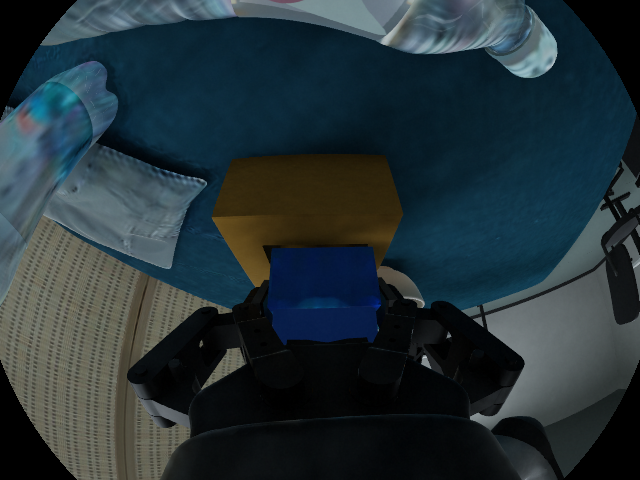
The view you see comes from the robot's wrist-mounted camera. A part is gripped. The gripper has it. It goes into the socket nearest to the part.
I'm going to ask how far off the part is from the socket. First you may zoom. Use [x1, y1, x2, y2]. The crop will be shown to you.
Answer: [230, 200, 440, 410]
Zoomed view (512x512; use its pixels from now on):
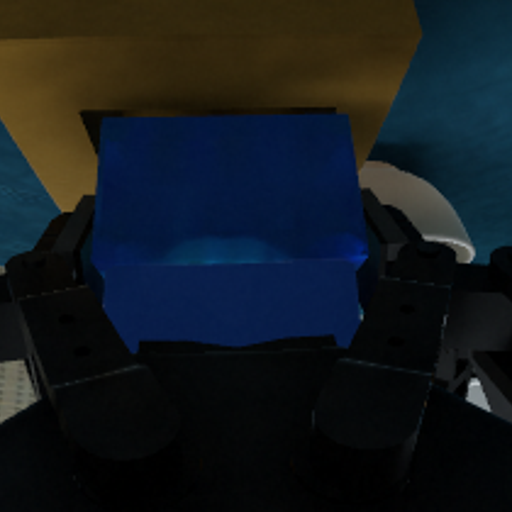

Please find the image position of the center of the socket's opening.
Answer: (210, 166)

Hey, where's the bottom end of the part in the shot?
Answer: (225, 170)

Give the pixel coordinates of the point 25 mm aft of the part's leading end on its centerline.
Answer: (227, 251)

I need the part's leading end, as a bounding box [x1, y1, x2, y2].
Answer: [100, 113, 350, 210]

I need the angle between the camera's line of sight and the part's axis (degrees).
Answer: 65

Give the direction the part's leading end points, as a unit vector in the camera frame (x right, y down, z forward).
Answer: [-0.02, -0.84, 0.54]

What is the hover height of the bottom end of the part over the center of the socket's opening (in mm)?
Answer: 3.0

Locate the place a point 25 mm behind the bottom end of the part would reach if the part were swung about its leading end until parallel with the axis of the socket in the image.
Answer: (226, 251)

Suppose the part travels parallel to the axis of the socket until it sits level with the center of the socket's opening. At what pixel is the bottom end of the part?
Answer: (225, 161)

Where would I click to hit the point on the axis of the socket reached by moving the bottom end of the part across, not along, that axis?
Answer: (210, 175)

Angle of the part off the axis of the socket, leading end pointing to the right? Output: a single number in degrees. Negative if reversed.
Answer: -1

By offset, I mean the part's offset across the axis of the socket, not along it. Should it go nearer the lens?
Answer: No

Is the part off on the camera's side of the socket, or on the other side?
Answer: the camera's side

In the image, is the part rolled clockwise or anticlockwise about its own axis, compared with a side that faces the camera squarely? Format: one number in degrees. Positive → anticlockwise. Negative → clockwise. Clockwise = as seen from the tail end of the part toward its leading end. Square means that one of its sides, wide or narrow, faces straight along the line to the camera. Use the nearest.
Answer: -1

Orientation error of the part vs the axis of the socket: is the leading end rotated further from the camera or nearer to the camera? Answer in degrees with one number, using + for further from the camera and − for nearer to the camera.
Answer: 0

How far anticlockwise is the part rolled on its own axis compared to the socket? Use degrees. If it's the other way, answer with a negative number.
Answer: -1

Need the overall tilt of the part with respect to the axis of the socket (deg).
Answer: 1
